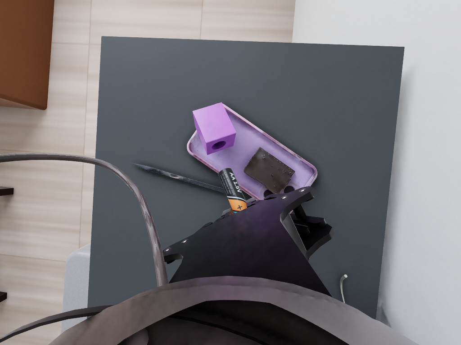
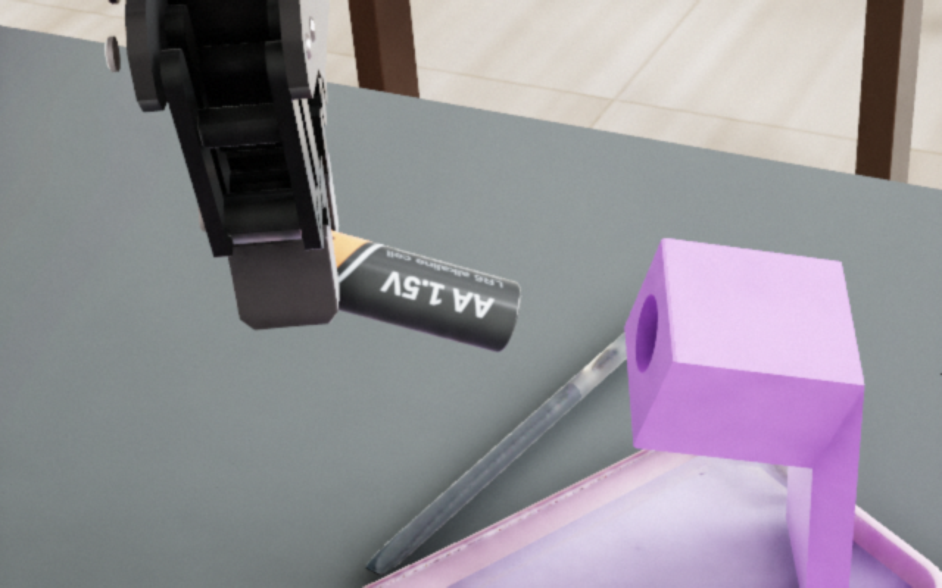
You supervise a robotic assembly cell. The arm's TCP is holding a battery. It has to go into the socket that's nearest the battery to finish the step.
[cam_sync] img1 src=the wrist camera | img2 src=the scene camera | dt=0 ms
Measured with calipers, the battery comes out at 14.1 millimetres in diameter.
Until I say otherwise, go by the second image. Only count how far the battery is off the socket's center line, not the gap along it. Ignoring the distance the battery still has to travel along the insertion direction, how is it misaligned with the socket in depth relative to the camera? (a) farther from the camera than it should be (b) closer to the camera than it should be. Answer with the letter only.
a
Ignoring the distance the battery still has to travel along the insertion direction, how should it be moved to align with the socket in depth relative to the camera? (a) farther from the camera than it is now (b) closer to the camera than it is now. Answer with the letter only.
b
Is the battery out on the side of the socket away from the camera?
Yes
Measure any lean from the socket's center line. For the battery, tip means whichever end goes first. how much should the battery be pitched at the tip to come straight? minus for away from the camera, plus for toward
+6°
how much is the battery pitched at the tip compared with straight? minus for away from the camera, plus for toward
-6°
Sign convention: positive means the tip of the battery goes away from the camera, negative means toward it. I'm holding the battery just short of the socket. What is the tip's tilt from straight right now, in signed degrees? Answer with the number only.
6
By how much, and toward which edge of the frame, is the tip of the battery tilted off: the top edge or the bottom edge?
8° toward the bottom edge
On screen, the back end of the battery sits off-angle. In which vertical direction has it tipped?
Up
